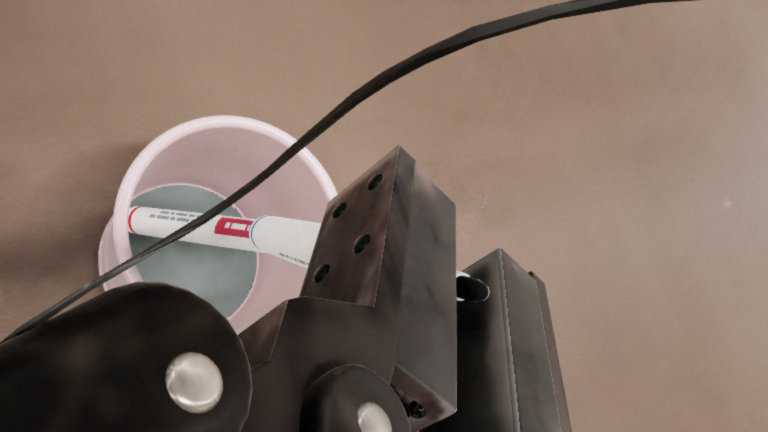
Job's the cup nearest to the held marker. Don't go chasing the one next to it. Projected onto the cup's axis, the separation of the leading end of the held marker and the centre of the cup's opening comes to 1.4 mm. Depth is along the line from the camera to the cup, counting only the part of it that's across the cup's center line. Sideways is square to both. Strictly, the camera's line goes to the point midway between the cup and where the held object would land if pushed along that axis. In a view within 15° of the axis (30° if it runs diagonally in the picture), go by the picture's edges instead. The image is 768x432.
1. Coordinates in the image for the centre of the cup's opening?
[242, 226]
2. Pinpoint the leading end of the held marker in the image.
[263, 232]
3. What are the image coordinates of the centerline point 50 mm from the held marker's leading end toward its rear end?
[305, 243]
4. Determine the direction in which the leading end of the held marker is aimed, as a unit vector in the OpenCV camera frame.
[-0.45, -0.05, 0.89]
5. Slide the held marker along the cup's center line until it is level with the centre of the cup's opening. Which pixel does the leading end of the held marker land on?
[261, 232]
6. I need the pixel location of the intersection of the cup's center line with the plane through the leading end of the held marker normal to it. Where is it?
[243, 225]
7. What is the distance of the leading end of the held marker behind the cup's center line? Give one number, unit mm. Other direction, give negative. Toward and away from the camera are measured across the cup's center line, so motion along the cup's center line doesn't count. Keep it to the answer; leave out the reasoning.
5.5
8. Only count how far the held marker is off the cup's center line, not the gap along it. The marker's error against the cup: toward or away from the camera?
Away
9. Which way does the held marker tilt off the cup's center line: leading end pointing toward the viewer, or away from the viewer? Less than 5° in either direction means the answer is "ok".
Away
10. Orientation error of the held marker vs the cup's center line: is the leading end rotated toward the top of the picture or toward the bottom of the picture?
Up
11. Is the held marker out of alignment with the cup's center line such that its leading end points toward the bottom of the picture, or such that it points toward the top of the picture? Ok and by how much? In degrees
Up, 10°
